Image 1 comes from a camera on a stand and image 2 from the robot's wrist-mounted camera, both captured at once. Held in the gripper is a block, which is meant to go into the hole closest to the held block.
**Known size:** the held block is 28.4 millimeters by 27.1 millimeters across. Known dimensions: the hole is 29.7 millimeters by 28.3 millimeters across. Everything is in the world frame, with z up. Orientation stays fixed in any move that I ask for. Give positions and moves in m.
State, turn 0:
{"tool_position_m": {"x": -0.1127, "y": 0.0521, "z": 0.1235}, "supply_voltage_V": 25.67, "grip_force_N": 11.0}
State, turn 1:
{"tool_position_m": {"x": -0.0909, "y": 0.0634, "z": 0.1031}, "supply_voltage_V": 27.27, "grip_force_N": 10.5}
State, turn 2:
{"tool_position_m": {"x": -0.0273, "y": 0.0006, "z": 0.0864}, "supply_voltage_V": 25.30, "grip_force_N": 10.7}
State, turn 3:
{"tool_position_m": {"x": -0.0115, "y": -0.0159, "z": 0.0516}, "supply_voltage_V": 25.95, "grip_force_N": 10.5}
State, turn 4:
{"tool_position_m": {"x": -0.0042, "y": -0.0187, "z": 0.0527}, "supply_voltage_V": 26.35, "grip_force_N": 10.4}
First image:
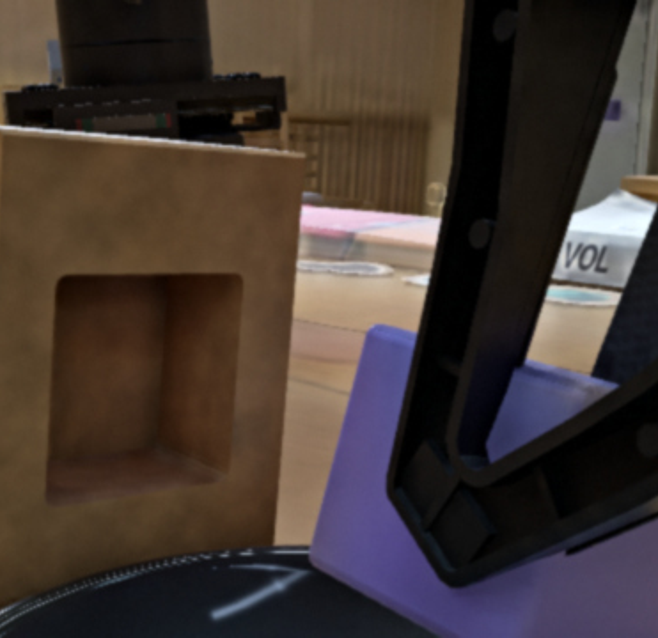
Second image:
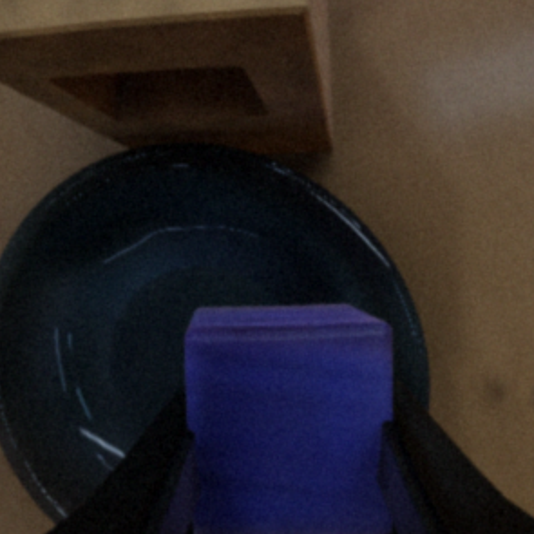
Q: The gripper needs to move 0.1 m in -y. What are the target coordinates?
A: {"x": -0.0042, "y": -0.1187, "z": 0.0527}
